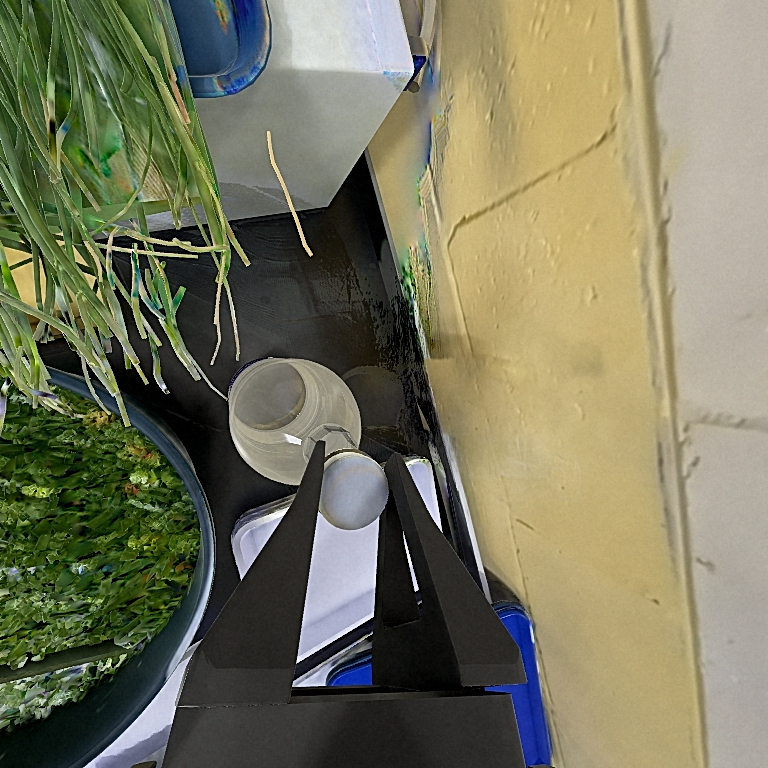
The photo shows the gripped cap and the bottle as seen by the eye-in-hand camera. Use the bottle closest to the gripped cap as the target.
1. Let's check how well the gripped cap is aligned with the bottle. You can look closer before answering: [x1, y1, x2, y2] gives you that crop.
[270, 410, 410, 550]
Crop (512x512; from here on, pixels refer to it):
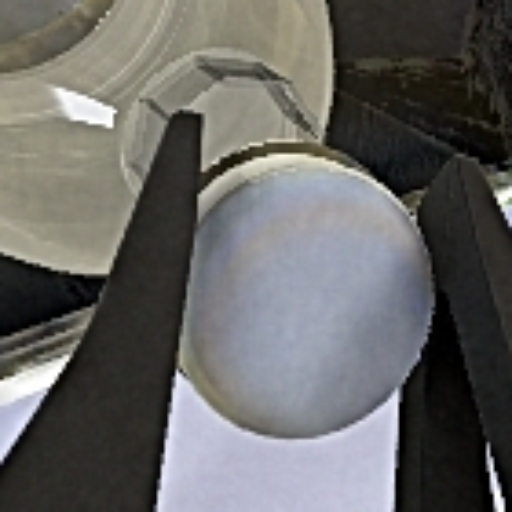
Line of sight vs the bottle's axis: 25 deg
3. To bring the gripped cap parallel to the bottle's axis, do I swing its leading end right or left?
Left
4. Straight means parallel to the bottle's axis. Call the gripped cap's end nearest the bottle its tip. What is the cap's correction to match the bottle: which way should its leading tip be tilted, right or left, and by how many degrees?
Left, 10 degrees
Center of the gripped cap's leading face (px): [282, 273]
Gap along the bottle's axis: 18 mm
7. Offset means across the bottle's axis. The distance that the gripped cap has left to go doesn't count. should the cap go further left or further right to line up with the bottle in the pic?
further right
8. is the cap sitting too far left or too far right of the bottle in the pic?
too far left
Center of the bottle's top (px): [242, 163]
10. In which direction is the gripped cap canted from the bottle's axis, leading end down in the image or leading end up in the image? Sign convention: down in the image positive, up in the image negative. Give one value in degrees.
13
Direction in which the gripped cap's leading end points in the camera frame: [-0.27, 0.14, 0.95]
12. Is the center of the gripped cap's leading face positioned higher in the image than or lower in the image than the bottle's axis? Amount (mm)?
9 mm lower
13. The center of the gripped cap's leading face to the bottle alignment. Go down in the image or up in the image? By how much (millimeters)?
9 mm up
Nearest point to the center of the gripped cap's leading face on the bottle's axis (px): [288, 205]
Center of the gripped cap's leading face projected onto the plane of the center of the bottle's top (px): [236, 224]
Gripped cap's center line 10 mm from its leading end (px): [295, 288]
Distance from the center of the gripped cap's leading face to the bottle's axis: 9 mm
